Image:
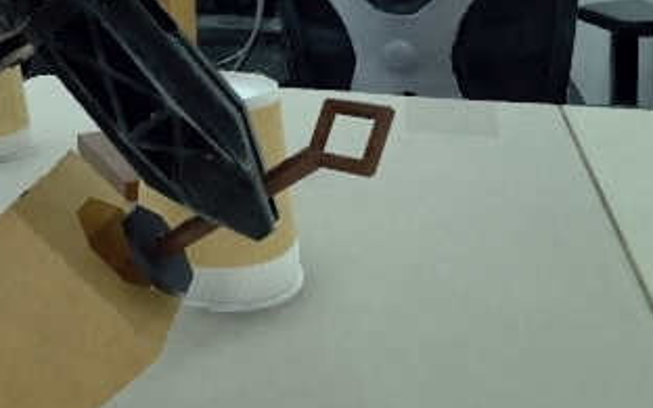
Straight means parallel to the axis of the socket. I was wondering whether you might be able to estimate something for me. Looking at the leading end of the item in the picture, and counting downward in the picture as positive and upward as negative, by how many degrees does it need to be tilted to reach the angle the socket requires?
+11°
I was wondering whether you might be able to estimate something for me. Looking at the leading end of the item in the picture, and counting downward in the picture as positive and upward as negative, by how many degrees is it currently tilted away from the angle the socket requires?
-11°
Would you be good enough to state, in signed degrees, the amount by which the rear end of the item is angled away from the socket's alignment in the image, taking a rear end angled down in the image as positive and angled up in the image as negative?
+11°
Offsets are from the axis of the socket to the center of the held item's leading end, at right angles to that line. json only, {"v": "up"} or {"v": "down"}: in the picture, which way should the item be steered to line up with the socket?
{"v": "up"}
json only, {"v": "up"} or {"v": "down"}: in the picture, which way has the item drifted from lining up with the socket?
{"v": "down"}
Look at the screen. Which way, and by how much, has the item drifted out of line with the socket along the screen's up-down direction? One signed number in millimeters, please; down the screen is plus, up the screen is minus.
+8 mm
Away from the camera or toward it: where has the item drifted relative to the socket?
Toward it
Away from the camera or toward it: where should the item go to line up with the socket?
Away from it
